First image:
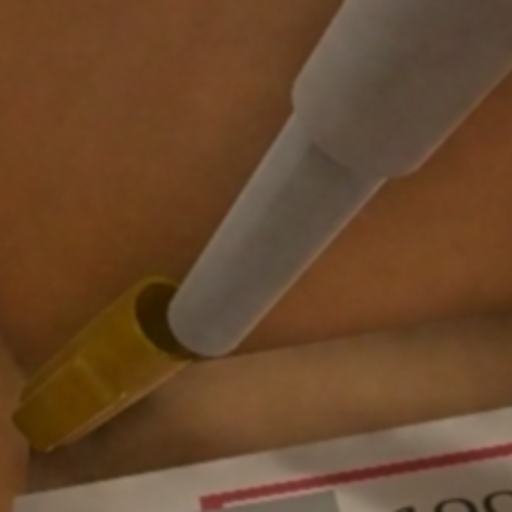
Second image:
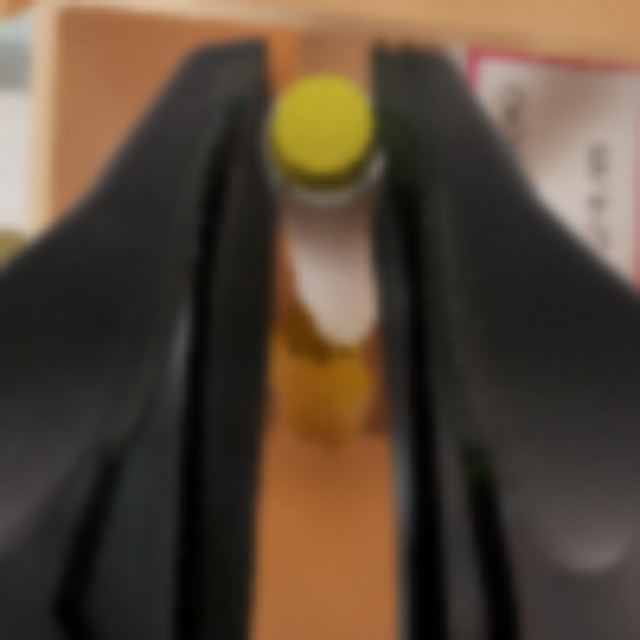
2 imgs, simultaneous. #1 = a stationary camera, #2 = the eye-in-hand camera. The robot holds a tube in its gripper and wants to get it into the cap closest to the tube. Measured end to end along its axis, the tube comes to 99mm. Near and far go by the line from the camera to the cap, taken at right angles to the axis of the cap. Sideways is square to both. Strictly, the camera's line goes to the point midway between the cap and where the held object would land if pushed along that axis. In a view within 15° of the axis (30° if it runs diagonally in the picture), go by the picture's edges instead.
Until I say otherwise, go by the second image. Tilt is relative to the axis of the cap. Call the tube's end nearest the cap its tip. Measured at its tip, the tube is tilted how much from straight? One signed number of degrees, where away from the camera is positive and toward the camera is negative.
+13.7°
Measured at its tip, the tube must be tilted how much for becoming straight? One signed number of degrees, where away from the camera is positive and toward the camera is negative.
-13.7°
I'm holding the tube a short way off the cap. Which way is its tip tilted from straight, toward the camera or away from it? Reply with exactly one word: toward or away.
away
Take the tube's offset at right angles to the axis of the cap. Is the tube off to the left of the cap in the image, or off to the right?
It's off to the right.
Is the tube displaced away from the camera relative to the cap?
Yes
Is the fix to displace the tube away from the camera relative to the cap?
No
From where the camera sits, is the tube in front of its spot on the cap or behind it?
behind
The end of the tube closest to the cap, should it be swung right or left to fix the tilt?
It should be swung left.
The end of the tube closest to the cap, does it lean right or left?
It leans right.
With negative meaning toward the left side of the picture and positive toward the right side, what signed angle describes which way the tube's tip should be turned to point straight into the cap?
-1.9°
